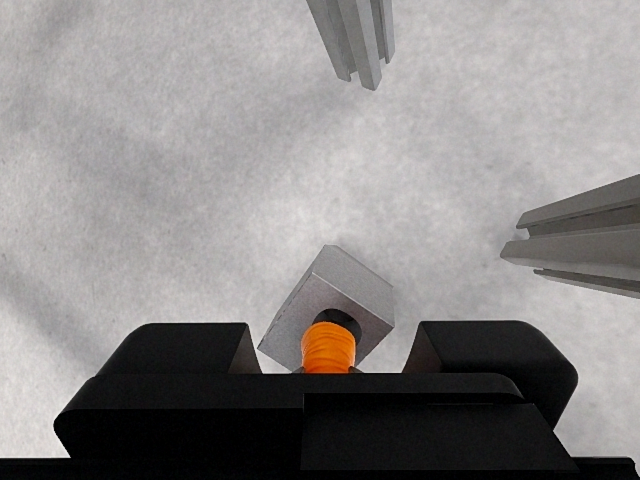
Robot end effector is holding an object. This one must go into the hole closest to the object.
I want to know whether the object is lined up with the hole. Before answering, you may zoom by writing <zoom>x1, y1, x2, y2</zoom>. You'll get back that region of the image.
<zoom>270, 260, 400, 390</zoom>
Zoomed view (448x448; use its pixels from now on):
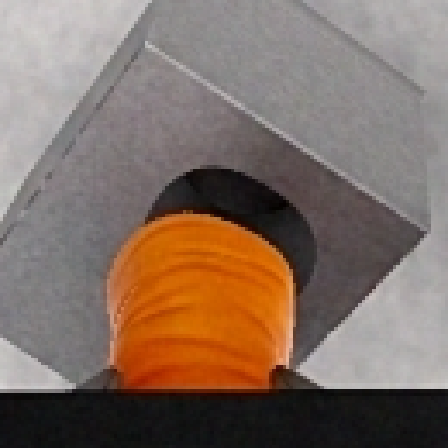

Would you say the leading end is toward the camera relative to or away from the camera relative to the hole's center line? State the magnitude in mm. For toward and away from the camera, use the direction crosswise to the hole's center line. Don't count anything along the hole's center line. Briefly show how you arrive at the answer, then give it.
Leading end at [196, 280], hole at [223, 246]
Gap along the axis ≈ 14.9 mm
Pushed straight in, it lands at [209, 227]
Its miss has a component of 15.1 px toward the camera
Scale that way ≈ 4.52 px/mm
Offset = 15.1 / 4.52 = 3.3 mm
Answer: 3.3 mm toward

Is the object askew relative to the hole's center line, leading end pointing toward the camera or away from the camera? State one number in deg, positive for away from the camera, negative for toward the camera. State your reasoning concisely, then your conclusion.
If it were straight, the object would be seen about 40° from end-on
It's seen about 45° from end-on
Its tail end leans 45 - 40 = 5° away from the camera, so its leading end points toward the camera
Answer: -5

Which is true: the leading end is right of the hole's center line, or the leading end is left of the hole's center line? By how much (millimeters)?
3.2 mm left

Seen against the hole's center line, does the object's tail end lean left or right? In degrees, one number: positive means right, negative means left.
10

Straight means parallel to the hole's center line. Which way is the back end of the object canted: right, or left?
It's canted right.
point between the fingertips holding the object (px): [188, 391]
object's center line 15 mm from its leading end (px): [195, 352]
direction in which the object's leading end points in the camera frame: [0.03, -0.44, 0.90]
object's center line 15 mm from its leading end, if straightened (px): [180, 343]
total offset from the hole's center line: 4.6 mm
